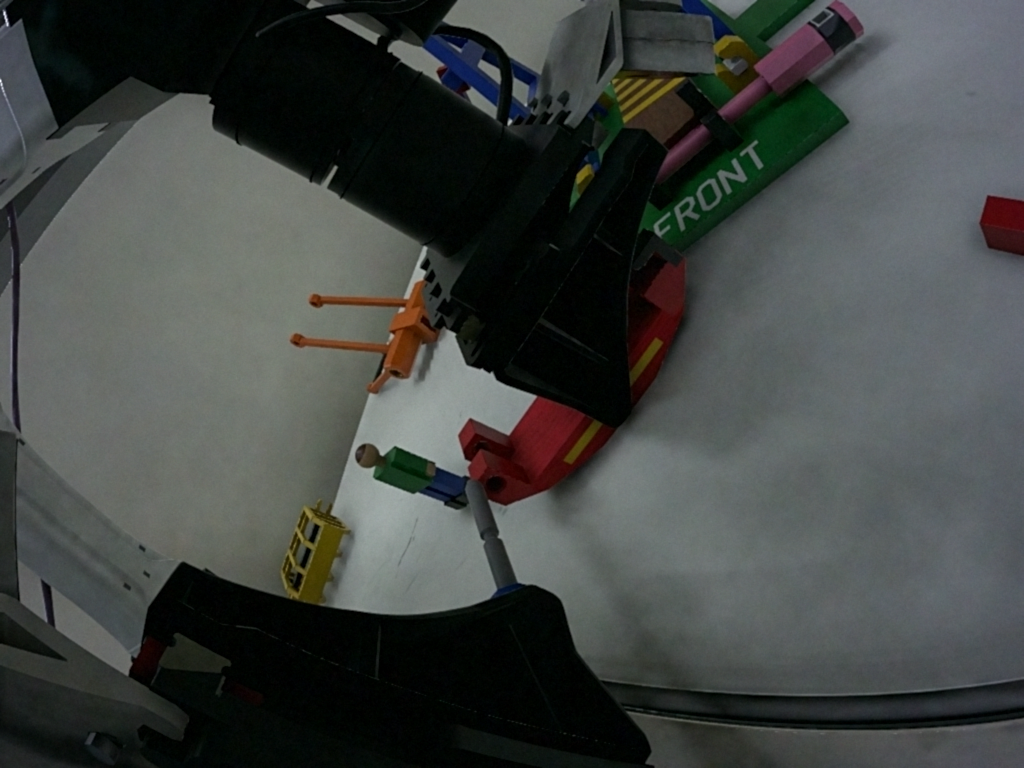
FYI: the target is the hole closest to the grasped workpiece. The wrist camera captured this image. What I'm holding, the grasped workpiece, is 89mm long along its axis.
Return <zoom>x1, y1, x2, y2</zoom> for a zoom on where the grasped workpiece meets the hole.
<zoom>400, 410, 530, 540</zoom>
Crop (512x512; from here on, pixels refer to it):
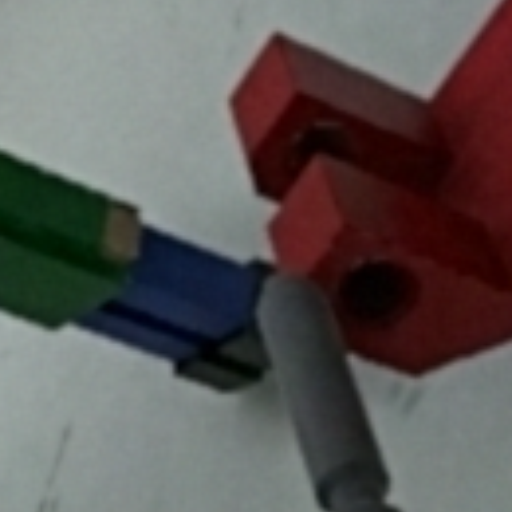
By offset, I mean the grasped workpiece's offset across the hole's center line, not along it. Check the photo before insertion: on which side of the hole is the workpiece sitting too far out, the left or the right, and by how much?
The left, 9.6 mm
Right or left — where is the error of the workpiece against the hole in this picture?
Left
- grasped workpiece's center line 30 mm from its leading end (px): (344, 461)
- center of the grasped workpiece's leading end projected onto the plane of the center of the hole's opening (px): (239, 144)
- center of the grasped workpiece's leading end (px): (285, 286)
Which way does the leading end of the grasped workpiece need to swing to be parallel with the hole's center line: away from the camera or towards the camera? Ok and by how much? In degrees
0°
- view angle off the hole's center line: 37°
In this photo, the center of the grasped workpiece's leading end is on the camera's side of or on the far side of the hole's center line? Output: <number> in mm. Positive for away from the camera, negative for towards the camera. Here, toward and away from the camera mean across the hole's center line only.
-6.3
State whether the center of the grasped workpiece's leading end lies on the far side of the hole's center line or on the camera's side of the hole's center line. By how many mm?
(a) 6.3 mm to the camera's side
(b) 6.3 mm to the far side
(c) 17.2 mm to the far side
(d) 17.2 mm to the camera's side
a
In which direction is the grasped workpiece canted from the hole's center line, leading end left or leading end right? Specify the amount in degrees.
0°
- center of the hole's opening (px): (324, 157)
